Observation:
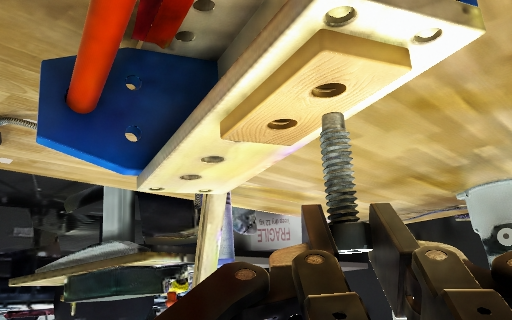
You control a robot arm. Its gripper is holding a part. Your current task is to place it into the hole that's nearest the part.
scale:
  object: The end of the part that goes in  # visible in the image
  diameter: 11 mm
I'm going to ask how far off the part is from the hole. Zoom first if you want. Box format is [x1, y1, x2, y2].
[240, 30, 410, 200]
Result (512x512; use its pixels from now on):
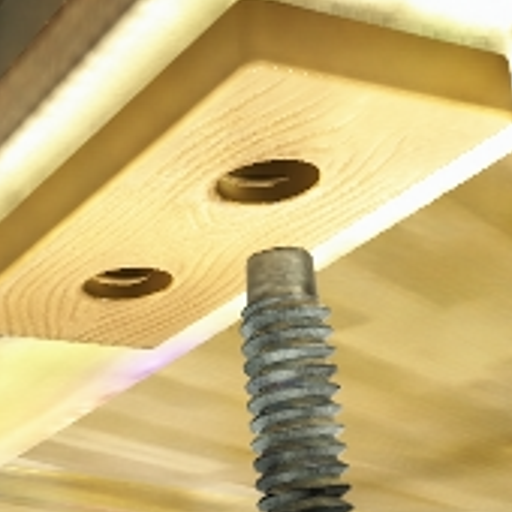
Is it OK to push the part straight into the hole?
Not yet. Shift the part 2 mm to the far side. Then guide it straight in.
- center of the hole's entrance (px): (268, 184)
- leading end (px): (278, 256)
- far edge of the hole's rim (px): (270, 205)
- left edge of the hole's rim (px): (215, 191)
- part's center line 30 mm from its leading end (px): (303, 491)
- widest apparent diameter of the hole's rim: 107 px
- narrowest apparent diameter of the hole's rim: 44 px
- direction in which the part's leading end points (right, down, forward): [-0.06, -0.96, 0.26]
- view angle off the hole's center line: 66°
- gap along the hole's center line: 11 mm
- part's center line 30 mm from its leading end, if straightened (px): (308, 489)
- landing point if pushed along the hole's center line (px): (268, 177)
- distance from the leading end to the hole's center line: 2 mm
